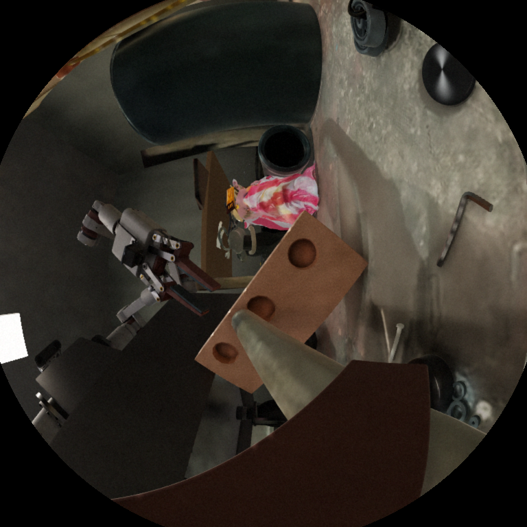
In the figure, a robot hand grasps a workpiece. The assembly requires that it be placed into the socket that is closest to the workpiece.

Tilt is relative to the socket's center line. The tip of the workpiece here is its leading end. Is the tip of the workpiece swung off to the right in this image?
No.

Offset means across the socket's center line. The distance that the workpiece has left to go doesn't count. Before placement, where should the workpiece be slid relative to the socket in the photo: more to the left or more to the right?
It should be slid more to the right.

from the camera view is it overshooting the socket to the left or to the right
to the left

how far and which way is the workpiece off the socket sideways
14 mm left

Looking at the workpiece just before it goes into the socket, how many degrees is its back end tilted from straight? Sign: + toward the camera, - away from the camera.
+17°

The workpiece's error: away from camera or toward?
Away from the camera.

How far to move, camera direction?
15 mm toward the camera.
